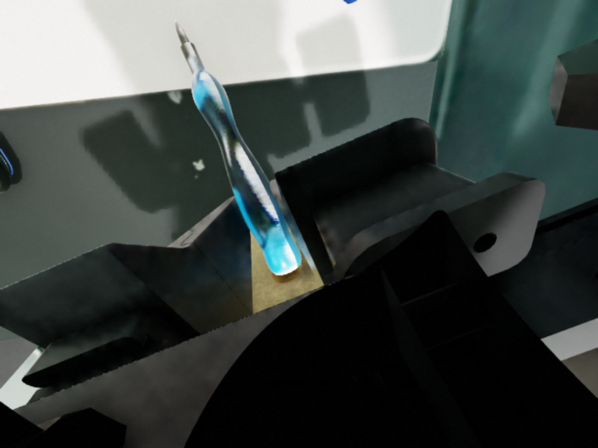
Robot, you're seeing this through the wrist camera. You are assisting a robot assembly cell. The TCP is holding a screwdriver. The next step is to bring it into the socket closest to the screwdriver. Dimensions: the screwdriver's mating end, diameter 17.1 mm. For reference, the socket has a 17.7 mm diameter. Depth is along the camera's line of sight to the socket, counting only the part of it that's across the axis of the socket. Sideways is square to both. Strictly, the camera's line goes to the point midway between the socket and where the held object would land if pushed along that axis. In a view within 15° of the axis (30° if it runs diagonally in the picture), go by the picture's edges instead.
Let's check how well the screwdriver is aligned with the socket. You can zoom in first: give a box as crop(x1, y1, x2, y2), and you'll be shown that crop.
crop(160, 140, 350, 330)
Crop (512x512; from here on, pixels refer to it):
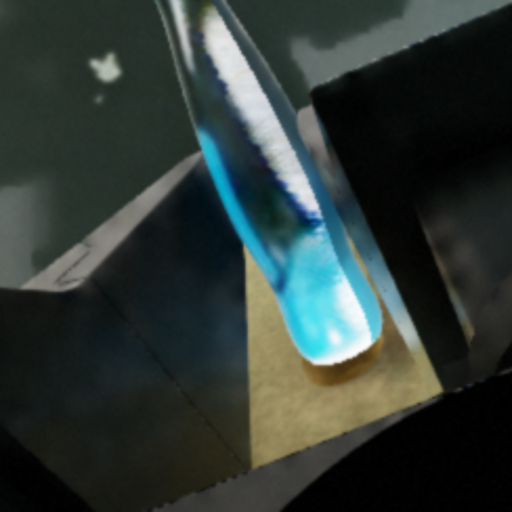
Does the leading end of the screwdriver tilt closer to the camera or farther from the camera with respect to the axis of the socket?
closer
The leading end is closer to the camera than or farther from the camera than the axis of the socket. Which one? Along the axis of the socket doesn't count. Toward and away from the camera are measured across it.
closer
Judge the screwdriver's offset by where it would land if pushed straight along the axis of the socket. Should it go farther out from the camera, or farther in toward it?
Farther out from the camera, 8.7 mm.
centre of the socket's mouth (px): [341, 351]
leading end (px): [349, 350]
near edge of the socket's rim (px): [355, 377]
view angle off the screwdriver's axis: 73 degrees
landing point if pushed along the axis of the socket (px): [361, 373]
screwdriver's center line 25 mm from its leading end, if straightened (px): [292, 245]
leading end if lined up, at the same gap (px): [329, 328]
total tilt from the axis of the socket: 22 degrees
